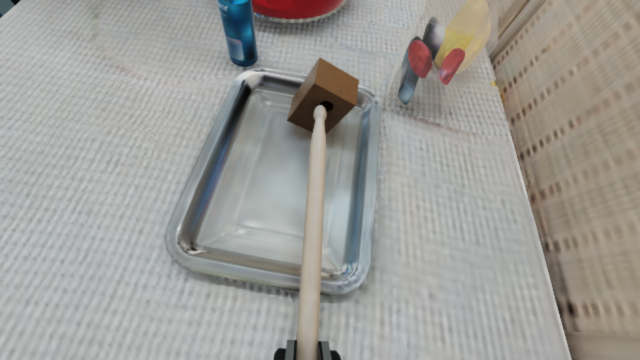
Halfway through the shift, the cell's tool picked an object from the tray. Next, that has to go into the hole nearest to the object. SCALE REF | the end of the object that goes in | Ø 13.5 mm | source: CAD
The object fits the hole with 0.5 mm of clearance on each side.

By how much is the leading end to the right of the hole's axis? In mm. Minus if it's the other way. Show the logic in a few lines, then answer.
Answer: Leading end at (320, 106), hole at (326, 105)
Gap along the axis ≈ 1.7 mm
Pushed straight in, it lands at (320, 105)
Its miss has a component of 6.0 px to the left
Scale that way ≈ 0.96 px/mm
Offset = 6.0 / 0.96 = 6.2 mm
Answer: -6.2

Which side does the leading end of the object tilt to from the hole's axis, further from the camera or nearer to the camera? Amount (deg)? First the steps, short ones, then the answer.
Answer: Leading end at (320, 106)
50 mm back along its center line: (318, 146)
If it were straight, that would be at (313, 145)
The difference has a component of 0.4 px further from the camera
At about 0.59 px/mm, that's 0.4 / 0.59 = 0.7 mm
Its back end leans asin(0.7 / 50) = 1° that way, so its leading end points nearer to the camera
Answer: nearer, 1°

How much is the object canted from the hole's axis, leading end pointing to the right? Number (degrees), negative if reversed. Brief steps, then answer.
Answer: Leading end at (320, 106)
50 mm back along its center line: (318, 146)
If it were straight, that would be at (313, 145)
The difference has a component of 5.2 px to the right
At about 1.04 px/mm, that's 5.2 / 1.04 = 5.0 mm
Its back end leans asin(5.0 / 50) = 6° that way, so its leading end points to the left
Answer: -6
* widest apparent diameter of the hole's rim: 14 px
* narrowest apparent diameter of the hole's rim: 10 px
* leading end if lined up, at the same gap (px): (326, 107)
